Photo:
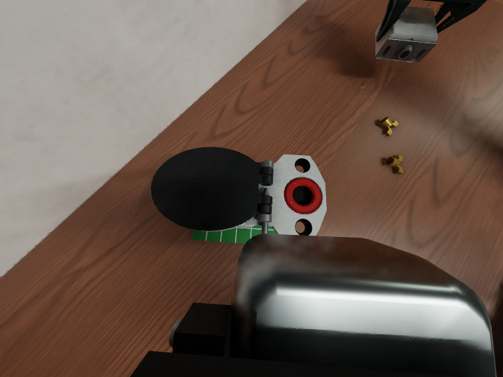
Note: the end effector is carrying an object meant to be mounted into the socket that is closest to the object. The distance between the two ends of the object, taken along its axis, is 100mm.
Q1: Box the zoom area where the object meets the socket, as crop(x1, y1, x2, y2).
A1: crop(220, 140, 320, 240)
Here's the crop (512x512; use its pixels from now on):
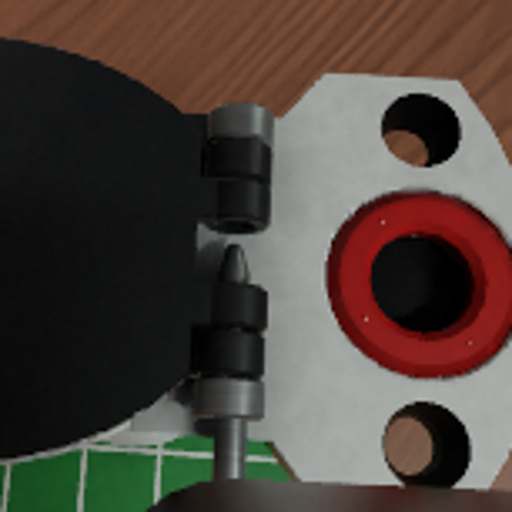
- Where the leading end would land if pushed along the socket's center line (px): (235,228)
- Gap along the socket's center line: 3 mm
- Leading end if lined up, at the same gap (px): (235,241)
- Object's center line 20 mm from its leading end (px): (232,347)

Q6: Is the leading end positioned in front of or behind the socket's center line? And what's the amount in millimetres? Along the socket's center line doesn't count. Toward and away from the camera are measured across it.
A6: Hard to tell from this view: probably between 5 mm in front and 6 mm behind. I'd look again from closer, or from another side.
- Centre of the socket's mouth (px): (236,226)
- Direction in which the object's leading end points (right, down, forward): [0.05, -0.97, 0.24]
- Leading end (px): (234,243)
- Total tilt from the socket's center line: 1°
